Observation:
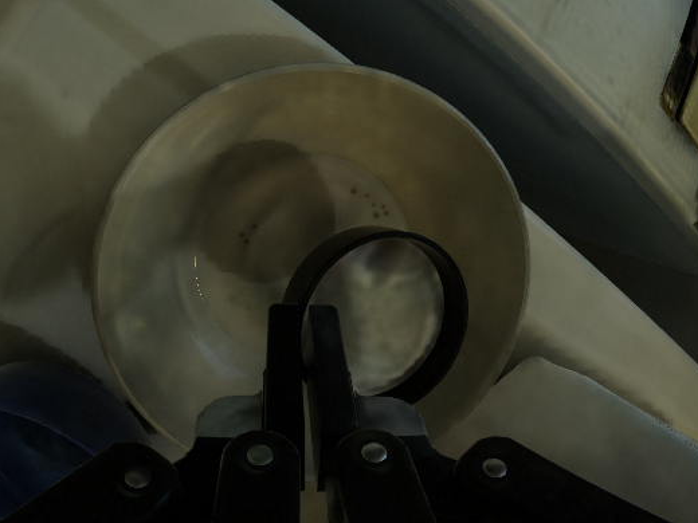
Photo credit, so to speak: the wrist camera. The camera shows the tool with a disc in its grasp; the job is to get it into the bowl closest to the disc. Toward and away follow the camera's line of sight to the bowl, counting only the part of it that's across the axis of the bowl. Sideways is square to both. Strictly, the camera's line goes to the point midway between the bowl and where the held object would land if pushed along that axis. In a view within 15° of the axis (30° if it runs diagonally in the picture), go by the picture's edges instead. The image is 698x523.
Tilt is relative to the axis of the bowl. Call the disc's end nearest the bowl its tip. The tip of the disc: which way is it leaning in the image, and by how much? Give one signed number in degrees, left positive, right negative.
12°
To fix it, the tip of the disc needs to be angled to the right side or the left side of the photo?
It needs to be angled to the right side.
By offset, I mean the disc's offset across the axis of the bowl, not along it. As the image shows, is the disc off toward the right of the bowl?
Yes
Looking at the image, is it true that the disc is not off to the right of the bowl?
No
